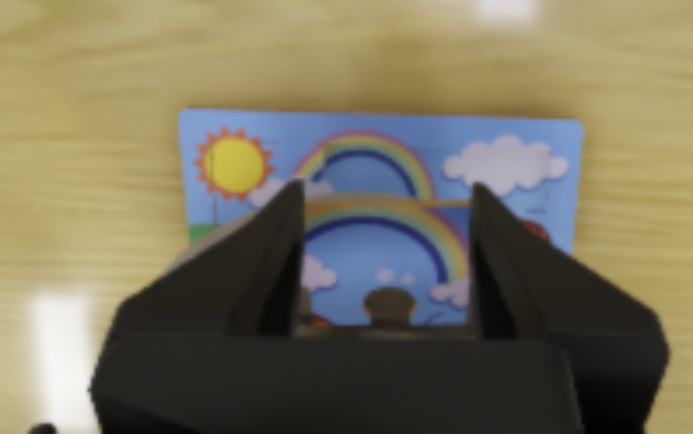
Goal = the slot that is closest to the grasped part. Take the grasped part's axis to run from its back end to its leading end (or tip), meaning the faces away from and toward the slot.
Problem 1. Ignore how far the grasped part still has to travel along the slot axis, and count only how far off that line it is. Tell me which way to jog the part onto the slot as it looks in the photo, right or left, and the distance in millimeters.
Left, 11.9 millimeters
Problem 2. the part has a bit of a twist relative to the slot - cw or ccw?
ccw
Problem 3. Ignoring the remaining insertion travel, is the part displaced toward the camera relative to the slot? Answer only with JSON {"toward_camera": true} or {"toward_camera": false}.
{"toward_camera": true}
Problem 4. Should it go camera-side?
No.
